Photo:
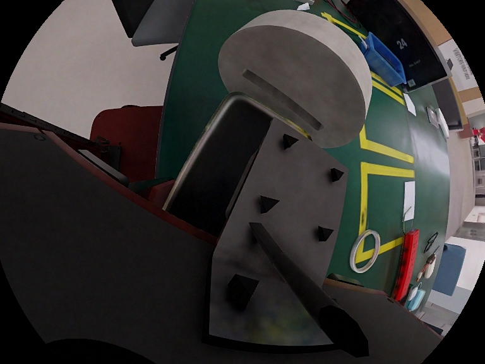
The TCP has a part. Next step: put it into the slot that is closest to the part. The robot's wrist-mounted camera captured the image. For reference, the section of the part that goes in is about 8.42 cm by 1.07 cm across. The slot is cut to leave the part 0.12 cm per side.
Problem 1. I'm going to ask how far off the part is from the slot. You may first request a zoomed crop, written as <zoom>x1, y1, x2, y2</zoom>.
<zoom>130, 0, 390, 260</zoom>
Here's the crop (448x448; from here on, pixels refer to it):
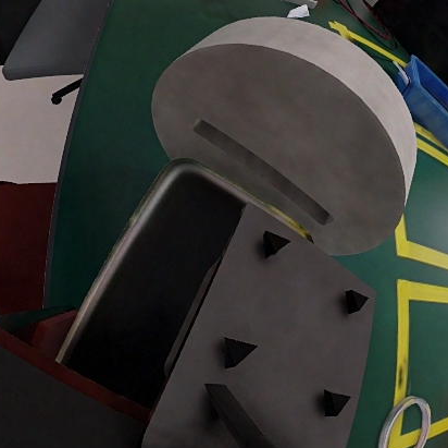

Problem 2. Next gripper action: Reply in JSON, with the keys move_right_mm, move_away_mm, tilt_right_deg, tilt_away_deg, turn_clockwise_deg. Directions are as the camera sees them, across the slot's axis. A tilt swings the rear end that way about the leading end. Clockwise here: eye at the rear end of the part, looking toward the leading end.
{"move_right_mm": -0.4, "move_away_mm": -2.3, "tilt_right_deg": -5, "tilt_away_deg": 1, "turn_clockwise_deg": 0}

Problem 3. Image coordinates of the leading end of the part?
(249, 196)

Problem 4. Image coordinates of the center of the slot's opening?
(265, 171)

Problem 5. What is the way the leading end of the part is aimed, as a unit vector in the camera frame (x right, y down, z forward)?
[0.45, -0.89, 0.13]

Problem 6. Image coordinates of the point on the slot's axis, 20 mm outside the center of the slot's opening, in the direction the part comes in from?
(247, 198)

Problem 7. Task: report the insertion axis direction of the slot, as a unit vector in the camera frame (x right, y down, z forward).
[0.53, -0.84, 0.12]

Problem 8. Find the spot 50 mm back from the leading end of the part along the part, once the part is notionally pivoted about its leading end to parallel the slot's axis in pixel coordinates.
(196, 279)

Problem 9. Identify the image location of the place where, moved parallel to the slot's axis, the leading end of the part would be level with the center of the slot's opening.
(264, 173)
